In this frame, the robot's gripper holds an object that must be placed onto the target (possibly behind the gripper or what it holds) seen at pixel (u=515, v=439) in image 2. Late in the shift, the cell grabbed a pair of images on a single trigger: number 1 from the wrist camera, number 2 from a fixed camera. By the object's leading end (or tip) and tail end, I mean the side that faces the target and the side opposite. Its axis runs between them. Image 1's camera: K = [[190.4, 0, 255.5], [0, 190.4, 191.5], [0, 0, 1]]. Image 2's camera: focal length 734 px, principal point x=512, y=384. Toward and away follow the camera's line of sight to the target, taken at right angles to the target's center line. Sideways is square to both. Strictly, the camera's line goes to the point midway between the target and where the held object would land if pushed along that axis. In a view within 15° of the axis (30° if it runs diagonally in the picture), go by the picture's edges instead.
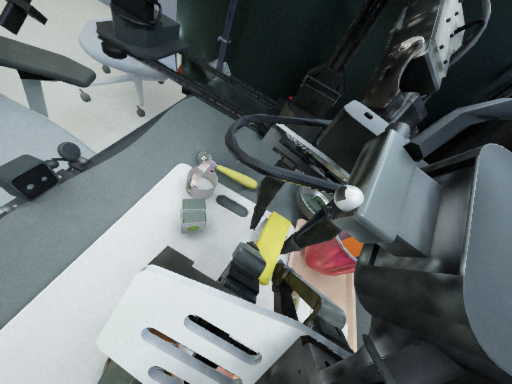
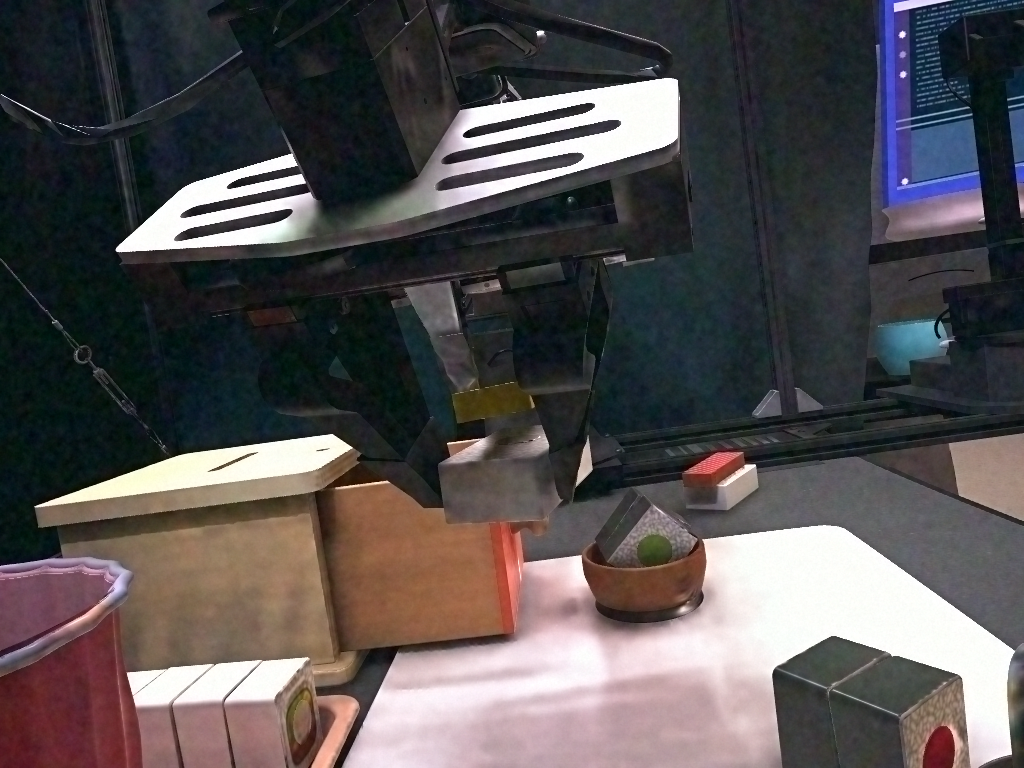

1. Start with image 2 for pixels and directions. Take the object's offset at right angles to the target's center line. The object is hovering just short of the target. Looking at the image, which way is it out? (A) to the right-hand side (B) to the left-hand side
B
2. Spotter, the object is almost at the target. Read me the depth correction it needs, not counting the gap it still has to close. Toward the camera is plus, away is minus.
+3.4 mm
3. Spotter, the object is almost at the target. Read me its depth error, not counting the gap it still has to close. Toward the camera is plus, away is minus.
-3.4 mm
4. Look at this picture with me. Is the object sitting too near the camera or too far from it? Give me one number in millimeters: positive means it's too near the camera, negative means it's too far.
-3.4 mm
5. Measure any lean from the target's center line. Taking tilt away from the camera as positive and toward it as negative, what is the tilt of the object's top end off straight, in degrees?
+5°
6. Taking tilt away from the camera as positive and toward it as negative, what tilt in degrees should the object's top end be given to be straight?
-5°
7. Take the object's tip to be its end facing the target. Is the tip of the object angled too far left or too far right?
Too far right
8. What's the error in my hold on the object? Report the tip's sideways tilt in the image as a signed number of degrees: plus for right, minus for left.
3°
